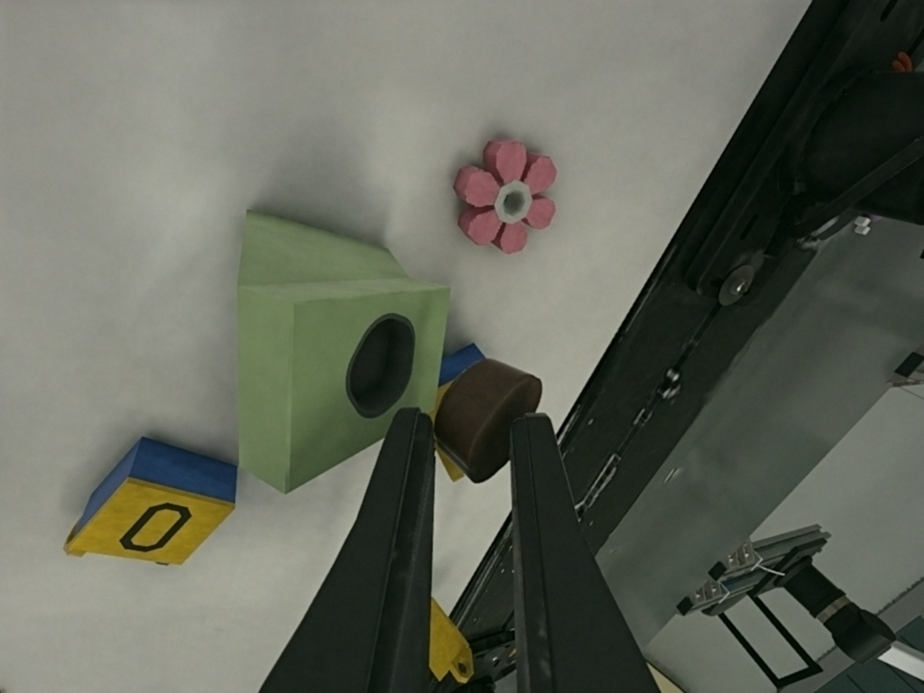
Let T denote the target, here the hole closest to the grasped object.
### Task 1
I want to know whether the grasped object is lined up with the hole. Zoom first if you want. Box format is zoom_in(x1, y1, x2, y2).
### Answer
zoom_in(230, 210, 550, 530)
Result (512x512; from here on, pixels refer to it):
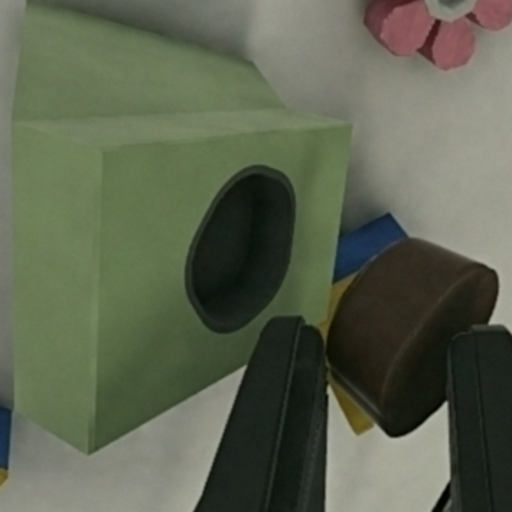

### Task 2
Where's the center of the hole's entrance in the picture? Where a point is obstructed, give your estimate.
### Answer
(247, 250)

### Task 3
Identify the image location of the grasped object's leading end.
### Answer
(363, 298)

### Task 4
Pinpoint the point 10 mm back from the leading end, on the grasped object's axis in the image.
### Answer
(412, 331)

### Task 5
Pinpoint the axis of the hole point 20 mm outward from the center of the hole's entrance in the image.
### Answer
(340, 283)

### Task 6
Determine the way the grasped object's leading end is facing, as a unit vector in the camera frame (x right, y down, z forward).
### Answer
[-0.74, -0.42, 0.52]

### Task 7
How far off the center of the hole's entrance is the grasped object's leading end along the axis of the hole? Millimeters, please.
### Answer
26.7 mm

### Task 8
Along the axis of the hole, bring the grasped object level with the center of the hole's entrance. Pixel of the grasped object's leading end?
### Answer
(232, 251)

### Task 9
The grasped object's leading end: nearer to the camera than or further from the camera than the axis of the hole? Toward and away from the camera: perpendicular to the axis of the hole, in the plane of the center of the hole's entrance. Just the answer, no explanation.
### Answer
Nearer

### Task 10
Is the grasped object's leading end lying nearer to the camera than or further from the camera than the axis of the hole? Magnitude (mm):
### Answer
Nearer, 4.1 mm

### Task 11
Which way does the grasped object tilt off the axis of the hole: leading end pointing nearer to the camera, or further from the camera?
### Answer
Further

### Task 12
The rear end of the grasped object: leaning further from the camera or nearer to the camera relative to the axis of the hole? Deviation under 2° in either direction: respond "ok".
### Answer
Nearer

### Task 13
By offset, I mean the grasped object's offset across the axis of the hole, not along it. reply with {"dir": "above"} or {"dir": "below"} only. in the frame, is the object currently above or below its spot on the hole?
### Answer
{"dir": "below"}

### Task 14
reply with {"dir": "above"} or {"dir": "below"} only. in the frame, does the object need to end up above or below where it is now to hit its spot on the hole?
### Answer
{"dir": "above"}
